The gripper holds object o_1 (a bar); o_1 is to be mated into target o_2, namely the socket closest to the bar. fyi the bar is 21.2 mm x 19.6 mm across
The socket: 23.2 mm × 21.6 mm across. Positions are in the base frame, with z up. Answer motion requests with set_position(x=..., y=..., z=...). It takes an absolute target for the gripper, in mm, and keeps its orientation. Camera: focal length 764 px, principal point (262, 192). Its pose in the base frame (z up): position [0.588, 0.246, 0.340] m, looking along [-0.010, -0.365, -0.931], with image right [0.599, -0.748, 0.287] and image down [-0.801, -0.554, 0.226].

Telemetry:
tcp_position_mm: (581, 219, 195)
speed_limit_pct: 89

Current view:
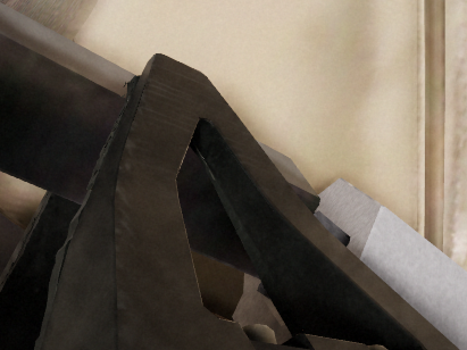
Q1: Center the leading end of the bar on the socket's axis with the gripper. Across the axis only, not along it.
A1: set_position(x=576, y=219, z=195)

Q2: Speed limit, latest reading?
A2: 89%
